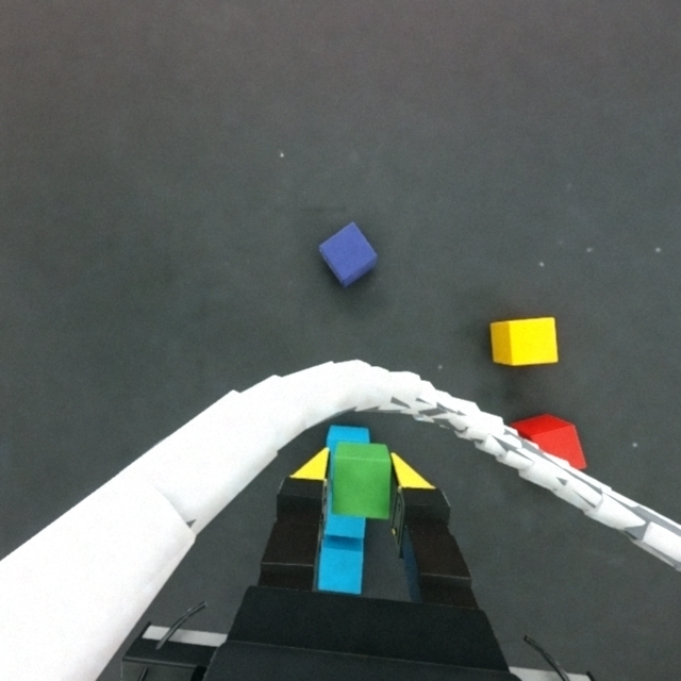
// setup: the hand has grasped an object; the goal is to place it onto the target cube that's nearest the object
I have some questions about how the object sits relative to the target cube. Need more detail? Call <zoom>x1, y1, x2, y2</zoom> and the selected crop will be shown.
<zoom>340, 400, 470, 530</zoom>
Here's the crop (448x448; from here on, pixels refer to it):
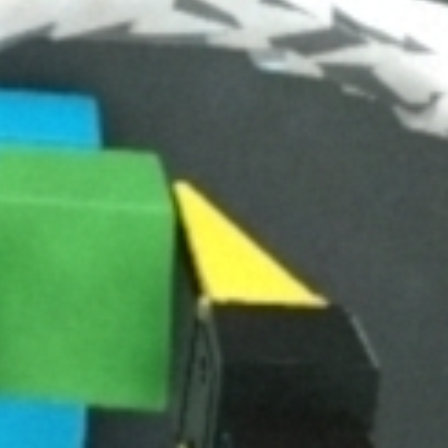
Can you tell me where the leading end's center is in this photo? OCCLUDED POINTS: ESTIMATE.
(69, 232)
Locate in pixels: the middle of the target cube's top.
(22, 207)
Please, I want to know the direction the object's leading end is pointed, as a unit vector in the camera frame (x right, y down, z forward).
[0.06, 0.06, 1.00]
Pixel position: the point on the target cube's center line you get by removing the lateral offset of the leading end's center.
(16, 267)
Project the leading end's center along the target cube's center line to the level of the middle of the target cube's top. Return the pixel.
(68, 177)
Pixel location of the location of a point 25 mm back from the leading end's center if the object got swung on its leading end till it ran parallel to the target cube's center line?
(70, 301)
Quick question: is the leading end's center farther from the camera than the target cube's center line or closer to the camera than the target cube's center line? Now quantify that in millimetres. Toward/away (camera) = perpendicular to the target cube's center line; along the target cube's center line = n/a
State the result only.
Closer, 6.8 mm
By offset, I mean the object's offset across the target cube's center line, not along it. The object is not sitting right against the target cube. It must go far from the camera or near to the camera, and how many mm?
Far from the camera, by 6.8 mm.
